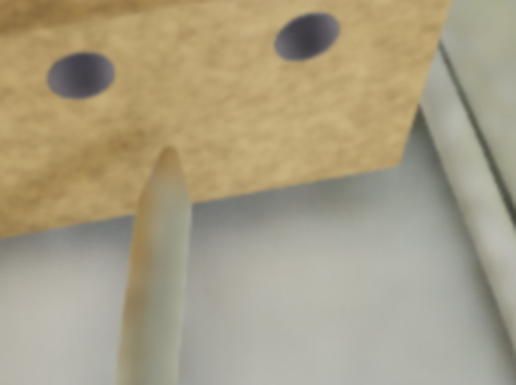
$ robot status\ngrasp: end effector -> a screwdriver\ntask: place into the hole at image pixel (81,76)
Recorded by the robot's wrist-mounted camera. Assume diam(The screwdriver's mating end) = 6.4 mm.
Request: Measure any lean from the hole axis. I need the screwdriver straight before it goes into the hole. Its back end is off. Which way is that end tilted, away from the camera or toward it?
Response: Toward the camera.
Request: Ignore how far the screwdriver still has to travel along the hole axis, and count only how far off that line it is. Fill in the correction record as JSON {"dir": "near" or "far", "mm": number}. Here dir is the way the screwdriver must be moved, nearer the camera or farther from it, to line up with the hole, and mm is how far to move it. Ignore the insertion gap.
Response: {"dir": "near", "mm": 9}
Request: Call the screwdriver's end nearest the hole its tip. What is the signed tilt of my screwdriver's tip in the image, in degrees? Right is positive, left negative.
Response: 16°
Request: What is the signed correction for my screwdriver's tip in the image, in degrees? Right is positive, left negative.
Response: -16°
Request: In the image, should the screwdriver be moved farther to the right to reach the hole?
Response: No
